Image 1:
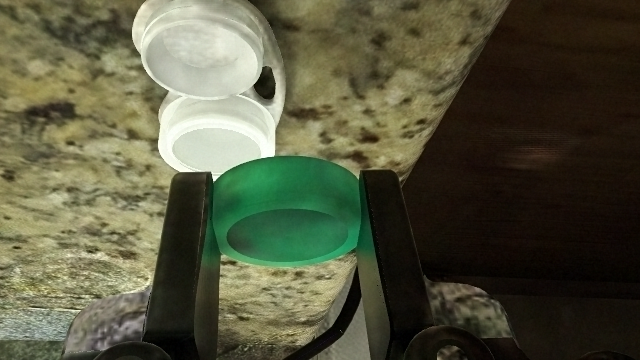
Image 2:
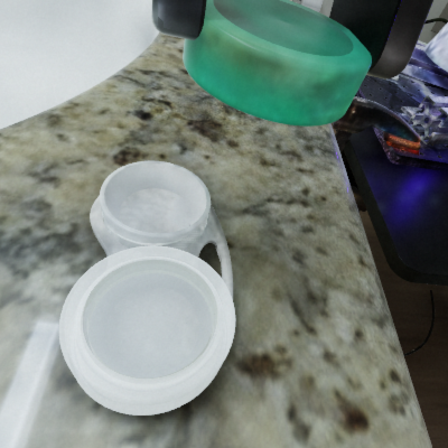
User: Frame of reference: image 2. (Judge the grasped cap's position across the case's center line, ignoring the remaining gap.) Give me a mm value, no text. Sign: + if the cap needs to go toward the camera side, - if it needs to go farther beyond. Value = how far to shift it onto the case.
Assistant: 1

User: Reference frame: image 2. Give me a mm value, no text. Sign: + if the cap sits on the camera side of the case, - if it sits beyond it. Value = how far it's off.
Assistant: -1

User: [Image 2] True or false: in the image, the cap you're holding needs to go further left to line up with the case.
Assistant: True

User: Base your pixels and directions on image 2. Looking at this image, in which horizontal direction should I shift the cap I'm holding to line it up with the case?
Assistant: To the left.

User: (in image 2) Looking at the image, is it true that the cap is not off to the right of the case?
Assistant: No
